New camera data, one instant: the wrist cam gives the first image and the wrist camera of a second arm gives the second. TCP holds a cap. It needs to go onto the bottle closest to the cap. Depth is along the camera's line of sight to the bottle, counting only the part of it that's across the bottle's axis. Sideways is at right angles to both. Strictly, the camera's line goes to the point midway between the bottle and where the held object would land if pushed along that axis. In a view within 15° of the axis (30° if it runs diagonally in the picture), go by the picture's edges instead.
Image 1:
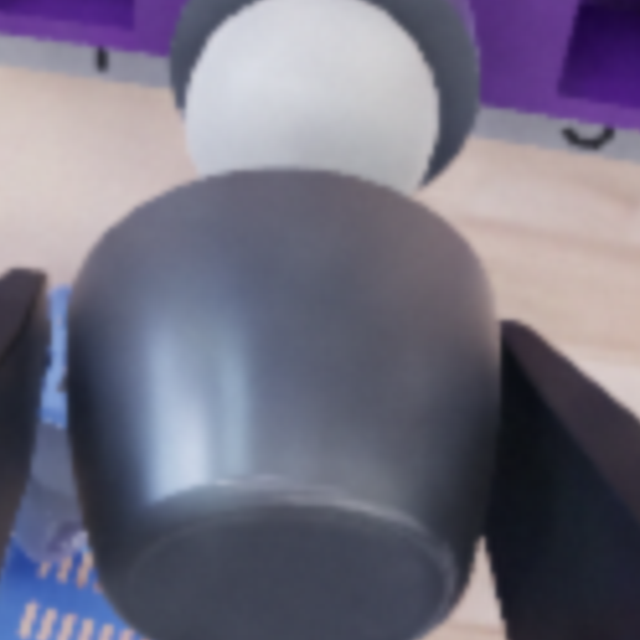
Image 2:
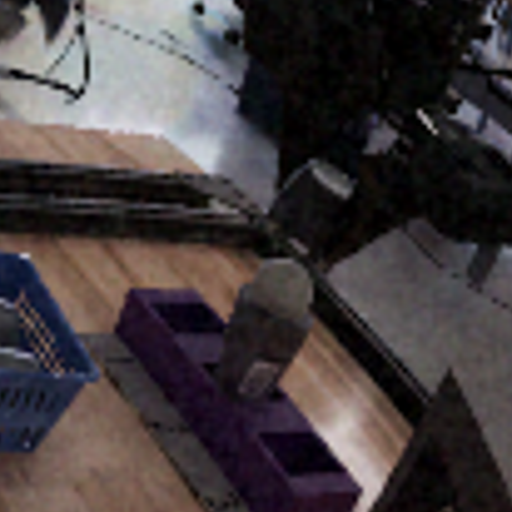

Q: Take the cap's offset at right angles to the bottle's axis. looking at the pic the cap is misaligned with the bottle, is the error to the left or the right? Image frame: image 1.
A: to the right

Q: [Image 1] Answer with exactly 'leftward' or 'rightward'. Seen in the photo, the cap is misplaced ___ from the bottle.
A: rightward

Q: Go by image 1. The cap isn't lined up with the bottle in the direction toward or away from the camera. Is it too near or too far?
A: Too far

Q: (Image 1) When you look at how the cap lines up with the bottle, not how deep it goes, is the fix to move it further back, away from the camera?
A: No
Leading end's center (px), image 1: (282, 341)
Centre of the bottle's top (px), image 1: (293, 189)
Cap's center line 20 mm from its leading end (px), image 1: (284, 495)
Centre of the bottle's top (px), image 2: (293, 263)
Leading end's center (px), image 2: (308, 227)
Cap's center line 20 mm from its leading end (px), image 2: (325, 197)
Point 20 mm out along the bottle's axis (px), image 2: (306, 230)
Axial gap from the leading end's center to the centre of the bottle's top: 23.2 mm
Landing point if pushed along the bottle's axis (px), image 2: (293, 266)
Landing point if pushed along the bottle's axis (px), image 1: (310, 208)
